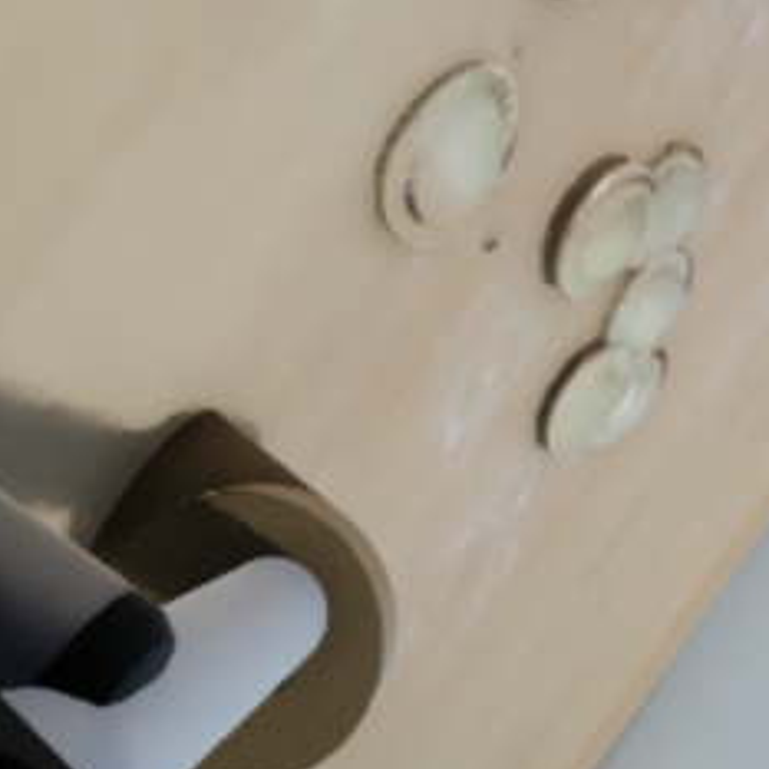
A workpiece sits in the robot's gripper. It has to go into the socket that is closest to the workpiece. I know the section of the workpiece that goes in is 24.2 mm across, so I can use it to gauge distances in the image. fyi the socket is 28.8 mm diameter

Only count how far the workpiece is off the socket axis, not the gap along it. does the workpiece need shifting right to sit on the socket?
no
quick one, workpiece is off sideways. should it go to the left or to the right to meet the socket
to the left
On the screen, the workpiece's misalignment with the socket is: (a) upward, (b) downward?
(a) upward
